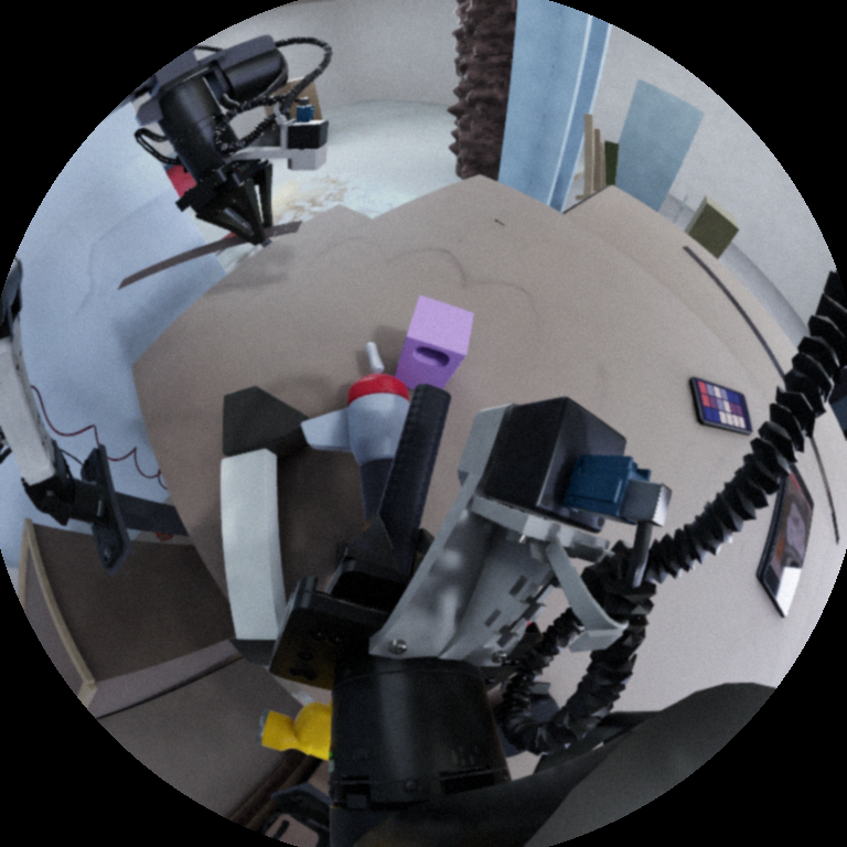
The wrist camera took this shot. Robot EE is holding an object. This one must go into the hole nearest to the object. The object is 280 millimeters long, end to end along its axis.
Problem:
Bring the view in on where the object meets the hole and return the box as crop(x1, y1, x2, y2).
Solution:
crop(350, 330, 580, 560)
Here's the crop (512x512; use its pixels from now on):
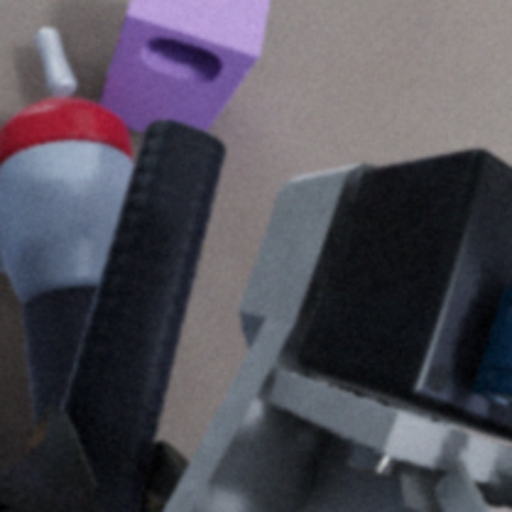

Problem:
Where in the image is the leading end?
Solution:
(184, 141)

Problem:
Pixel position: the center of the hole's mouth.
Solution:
(181, 60)

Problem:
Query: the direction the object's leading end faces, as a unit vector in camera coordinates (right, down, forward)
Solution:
[0.23, -0.84, 0.49]

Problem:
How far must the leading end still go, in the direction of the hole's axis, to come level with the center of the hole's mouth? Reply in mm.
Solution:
36.8 mm

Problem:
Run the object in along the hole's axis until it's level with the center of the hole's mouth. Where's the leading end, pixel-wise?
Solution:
(204, 54)

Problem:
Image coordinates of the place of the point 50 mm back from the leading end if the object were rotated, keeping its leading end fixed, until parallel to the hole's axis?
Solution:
(152, 278)

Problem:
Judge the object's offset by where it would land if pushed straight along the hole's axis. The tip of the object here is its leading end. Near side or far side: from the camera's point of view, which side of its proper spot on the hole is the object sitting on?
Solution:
Near side

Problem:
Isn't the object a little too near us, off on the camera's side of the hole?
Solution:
Yes

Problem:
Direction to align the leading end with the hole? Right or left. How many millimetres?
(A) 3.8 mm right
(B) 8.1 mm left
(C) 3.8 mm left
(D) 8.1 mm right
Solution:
B

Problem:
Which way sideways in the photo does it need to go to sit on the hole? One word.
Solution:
left

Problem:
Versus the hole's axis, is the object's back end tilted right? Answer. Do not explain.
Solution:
No

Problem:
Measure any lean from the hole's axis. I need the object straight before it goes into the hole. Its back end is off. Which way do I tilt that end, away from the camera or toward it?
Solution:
Away from the camera.

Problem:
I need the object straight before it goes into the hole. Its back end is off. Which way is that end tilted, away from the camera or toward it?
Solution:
Toward the camera.
